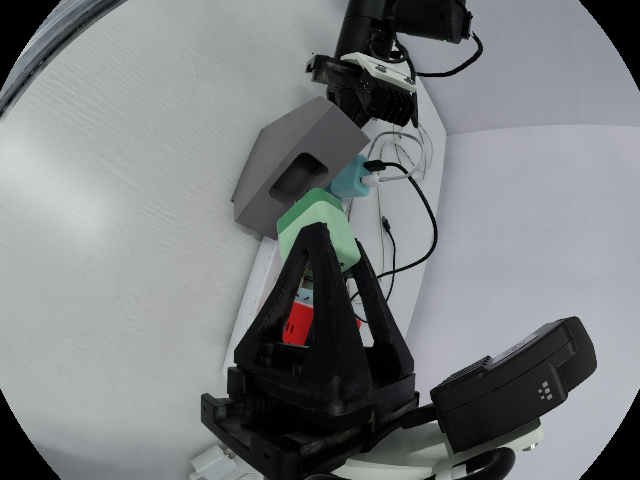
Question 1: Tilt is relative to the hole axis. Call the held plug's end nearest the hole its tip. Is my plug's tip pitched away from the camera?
No.
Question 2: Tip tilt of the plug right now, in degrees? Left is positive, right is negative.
-6°
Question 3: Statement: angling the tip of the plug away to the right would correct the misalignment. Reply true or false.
false
